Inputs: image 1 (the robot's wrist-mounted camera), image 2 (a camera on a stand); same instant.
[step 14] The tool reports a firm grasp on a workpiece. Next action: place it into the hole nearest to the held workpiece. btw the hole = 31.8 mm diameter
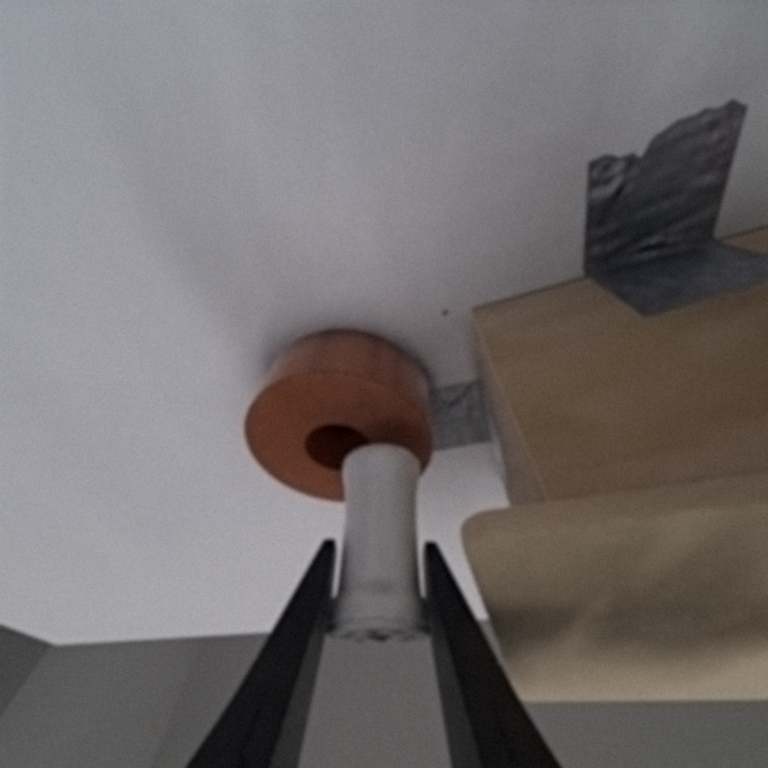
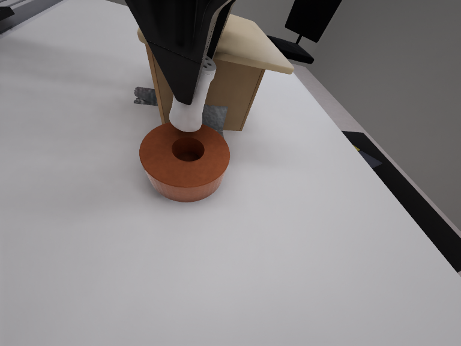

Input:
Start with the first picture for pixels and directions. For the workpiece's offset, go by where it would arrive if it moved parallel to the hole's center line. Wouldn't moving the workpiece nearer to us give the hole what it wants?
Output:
No

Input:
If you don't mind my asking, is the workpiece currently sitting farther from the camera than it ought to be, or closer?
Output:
closer

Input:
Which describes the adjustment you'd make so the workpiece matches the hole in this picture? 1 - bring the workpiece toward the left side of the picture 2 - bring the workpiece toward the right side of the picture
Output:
1

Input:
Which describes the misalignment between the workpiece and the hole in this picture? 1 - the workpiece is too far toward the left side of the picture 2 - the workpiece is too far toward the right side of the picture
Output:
2

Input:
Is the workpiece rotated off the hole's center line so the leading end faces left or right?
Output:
Left

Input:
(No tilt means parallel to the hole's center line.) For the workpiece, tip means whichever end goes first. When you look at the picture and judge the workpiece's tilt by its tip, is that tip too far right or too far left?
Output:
The tip is too far left.

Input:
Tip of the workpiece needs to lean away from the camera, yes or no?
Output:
Yes

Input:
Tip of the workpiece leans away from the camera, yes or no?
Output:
No

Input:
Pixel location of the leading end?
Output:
[381, 464]

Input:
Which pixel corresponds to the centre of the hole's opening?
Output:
[338, 449]

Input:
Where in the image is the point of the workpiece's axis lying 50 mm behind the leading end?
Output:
[378, 613]

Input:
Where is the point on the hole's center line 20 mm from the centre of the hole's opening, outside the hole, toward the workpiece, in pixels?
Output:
[331, 486]

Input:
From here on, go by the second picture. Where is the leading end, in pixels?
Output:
[185, 121]

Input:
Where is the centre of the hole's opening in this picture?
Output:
[188, 148]

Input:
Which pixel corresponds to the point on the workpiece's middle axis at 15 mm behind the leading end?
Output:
[187, 108]

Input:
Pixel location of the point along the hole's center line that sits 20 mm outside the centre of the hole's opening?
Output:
[188, 133]

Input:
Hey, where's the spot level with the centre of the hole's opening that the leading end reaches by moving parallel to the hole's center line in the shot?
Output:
[186, 133]

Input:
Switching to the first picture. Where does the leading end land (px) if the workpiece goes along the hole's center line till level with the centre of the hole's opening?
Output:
[383, 437]

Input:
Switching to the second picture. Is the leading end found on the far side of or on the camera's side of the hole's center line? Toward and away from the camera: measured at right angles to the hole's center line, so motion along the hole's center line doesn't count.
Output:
Far side
